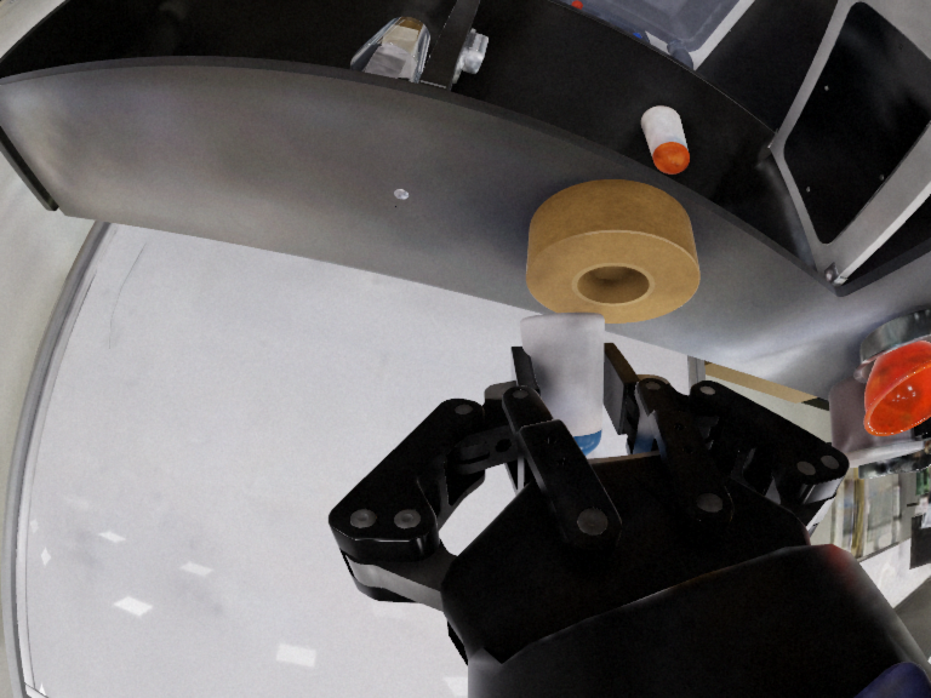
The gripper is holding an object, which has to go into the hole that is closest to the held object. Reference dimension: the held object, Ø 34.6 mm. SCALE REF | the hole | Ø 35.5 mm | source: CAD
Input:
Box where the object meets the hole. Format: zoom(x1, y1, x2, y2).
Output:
zoom(390, 80, 730, 420)
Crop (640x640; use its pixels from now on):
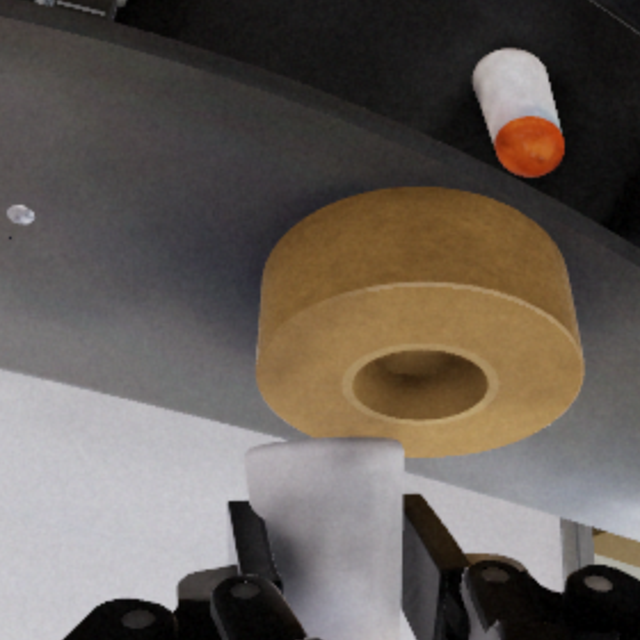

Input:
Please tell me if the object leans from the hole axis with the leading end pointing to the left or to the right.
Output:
Left

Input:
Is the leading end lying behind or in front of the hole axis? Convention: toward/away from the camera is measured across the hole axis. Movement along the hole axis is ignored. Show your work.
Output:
Leading end at (322,443), hole at (420,387)
Gap along the axis ≈ 28.4 mm
Pushed straight in, it lands at (326,334)
Its miss has a component of 52.3 px toward the viewer
Scale that way ≈ 2.19 px/mm
Offset = 52.3 / 2.19 = 23.9 mm
Final answer: In front

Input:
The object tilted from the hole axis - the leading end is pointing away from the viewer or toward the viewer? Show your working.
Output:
If it were straight, the object would be seen about 64° from end-on
It's seen about 85° from end-on
Its back end leans 85 - 64 = 21° away from the viewer, so its leading end points toward the viewer
Final answer: Toward

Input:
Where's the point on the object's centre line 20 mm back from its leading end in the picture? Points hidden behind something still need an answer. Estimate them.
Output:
(328,536)

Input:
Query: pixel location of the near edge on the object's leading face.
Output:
(319,436)

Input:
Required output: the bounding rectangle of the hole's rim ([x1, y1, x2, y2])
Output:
[352, 349, 488, 420]

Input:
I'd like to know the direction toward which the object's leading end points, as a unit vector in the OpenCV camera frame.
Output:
[-0.05, -1.00, 0.01]
